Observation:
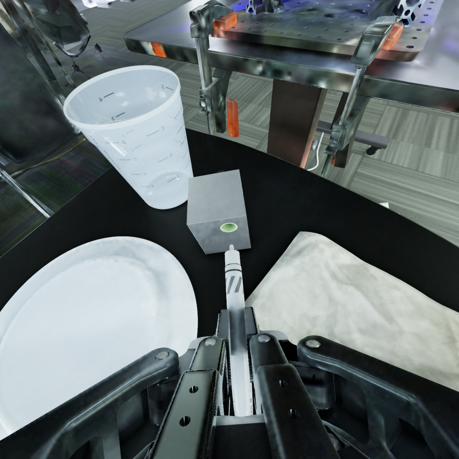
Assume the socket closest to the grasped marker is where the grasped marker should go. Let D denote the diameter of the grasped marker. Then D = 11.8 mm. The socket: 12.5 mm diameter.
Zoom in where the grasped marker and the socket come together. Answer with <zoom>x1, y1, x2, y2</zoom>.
<zoom>160, 180, 280, 300</zoom>
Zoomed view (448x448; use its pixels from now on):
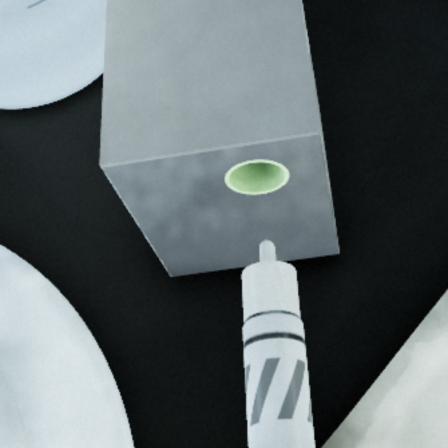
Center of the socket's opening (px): (257, 177)
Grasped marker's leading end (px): (266, 241)
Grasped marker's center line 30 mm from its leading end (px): (277, 383)
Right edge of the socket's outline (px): (285, 175)
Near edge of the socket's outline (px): (255, 162)
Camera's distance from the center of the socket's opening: 17.0 cm
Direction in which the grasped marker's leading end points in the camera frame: [-0.06, -0.84, 0.54]
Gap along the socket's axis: 0.0174 m
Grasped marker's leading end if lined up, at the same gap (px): (262, 247)
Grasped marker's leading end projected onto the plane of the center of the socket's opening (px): (260, 170)
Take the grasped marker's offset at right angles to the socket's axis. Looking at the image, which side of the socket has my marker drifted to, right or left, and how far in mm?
Right, 0.9 mm
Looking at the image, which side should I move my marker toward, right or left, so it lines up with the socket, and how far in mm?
Left, 0.9 mm
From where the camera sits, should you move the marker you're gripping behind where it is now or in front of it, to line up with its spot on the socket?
Behind
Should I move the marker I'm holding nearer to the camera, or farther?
I should move it farther.
